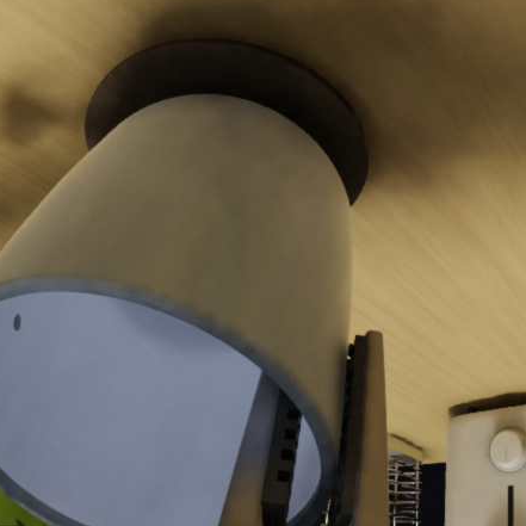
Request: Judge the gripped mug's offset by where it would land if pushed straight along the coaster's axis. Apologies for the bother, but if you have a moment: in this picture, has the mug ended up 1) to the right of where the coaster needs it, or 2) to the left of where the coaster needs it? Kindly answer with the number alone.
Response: 1
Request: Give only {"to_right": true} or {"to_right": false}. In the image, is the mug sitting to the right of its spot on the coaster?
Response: {"to_right": true}
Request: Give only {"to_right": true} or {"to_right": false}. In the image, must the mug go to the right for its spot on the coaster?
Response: {"to_right": false}
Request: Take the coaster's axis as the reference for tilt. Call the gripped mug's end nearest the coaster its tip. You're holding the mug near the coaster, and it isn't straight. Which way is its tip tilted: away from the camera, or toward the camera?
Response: away
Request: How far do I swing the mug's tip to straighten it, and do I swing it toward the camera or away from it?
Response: 28°, toward the camera
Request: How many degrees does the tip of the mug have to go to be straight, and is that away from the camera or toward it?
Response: 28°, toward the camera
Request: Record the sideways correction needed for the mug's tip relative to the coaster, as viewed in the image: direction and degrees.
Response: Left, 5°
